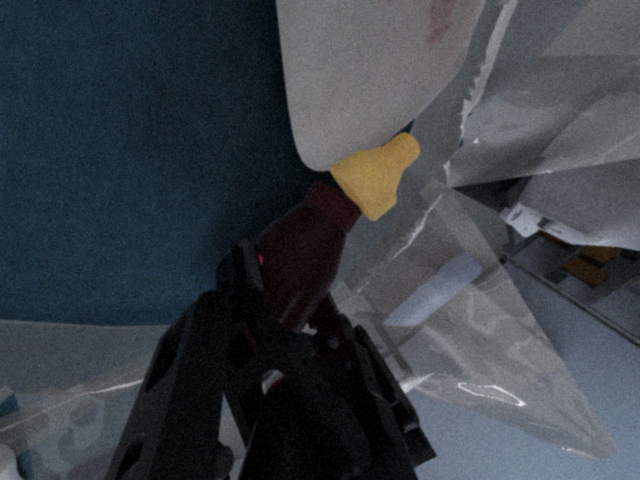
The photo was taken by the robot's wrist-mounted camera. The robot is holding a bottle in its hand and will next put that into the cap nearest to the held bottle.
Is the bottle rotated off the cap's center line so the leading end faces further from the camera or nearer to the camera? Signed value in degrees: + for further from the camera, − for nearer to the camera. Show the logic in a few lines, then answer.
If it were straight, the bottle would be seen about 87° from end-on
It's seen about 78° from end-on
Its rear end leans 87 - 78 = 9° nearer to the camera, so its leading end points further from the camera
Answer: 9
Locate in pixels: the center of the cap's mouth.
x=351, y=195
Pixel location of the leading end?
x=337, y=197
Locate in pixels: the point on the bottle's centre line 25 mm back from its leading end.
x=316, y=229
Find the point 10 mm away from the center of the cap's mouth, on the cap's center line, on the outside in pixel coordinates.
x=338, y=205
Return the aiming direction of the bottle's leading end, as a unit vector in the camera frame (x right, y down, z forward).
[0.56, -0.83, -0.01]
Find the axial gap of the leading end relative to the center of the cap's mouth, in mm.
6.7
